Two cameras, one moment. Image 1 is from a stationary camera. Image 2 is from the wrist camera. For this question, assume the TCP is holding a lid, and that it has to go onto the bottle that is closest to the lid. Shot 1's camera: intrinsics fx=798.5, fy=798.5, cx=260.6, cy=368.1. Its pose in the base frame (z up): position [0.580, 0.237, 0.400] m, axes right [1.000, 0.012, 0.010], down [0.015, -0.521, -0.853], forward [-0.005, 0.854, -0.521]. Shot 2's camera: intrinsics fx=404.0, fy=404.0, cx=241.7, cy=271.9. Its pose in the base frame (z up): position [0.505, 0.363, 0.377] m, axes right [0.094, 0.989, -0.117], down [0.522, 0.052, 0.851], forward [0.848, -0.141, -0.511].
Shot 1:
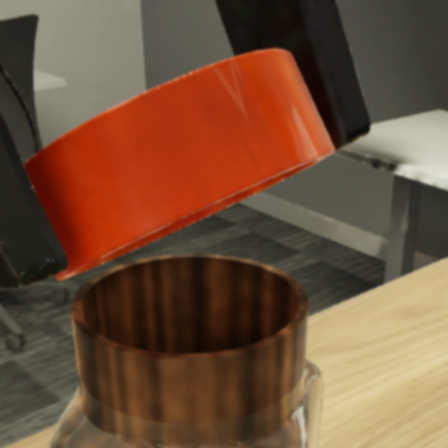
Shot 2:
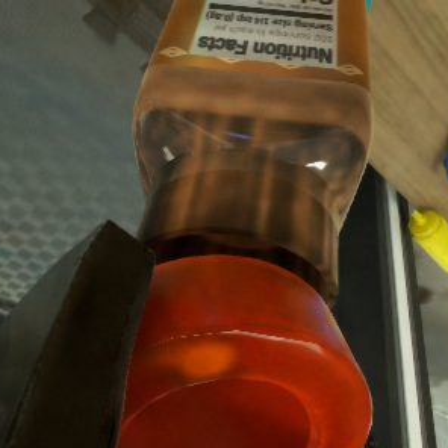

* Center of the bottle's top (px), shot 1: (190, 300)
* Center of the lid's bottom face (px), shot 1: (196, 217)
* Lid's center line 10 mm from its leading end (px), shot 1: (167, 153)
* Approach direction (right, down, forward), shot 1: [-0.01, 0.85, 0.52]
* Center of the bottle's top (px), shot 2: (230, 291)
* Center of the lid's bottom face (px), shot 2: (208, 373)
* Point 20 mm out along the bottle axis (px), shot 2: (212, 405)
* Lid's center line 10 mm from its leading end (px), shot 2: (215, 424)
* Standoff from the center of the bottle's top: 15 mm
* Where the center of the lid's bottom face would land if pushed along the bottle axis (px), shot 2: (221, 295)
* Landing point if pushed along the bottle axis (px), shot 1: (199, 305)

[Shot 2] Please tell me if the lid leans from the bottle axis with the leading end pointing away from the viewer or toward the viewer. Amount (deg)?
30° away

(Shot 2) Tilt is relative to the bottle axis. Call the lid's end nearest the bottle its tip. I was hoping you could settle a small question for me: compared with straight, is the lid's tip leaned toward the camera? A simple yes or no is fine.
No

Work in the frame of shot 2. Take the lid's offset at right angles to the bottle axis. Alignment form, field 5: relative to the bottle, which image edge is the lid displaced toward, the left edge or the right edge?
Left edge

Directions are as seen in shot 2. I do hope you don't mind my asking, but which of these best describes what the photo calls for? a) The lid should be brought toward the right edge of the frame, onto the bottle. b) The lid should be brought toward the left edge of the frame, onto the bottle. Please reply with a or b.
a

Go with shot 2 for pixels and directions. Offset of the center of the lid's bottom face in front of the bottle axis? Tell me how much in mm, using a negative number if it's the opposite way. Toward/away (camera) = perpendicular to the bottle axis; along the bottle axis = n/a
-2

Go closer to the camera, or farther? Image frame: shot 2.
Closer.

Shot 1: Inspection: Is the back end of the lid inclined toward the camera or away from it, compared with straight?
The back end is inclined 23° away from the camera.

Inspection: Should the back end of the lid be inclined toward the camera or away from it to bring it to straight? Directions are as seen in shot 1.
The back end should be inclined 23° toward the camera.

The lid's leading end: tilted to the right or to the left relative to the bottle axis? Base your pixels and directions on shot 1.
Right

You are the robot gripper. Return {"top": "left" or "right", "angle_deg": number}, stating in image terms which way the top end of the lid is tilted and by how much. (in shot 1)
{"top": "left", "angle_deg": 23}
